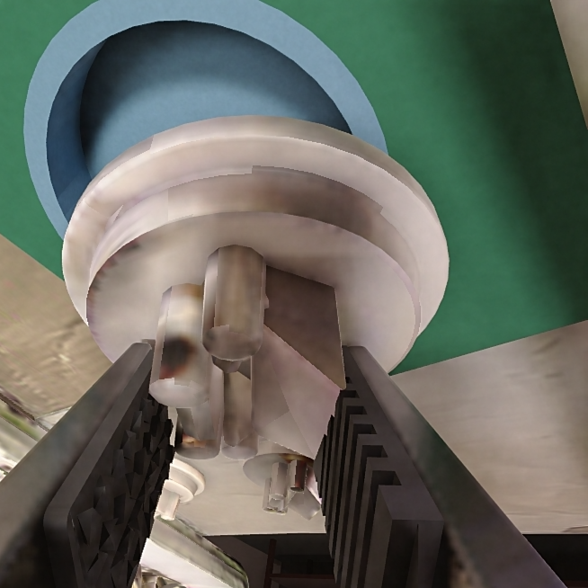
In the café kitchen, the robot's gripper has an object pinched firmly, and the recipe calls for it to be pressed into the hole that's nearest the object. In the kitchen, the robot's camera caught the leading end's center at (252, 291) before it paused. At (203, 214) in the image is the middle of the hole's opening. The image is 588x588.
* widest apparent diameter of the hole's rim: 340 px
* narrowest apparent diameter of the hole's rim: 280 px
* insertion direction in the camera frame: [0.18, -0.76, 0.62]
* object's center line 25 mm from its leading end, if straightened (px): (225, 401)
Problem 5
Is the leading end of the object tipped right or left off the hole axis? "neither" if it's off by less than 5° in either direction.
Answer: left
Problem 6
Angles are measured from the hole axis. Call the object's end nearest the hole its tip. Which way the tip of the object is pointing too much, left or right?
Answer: It points too much to the left.
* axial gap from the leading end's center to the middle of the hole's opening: 23.4 mm
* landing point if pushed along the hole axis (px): (270, 220)
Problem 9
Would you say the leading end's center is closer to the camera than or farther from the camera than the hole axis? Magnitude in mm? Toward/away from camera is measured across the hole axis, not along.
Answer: closer, 4.7 mm
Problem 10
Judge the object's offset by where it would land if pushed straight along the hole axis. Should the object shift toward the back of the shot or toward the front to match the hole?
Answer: Toward the back
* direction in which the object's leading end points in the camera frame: [0.04, -0.83, 0.56]
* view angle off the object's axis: 49°
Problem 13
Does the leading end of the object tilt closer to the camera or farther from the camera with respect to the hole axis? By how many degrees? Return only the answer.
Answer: closer, 3°
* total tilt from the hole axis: 10°
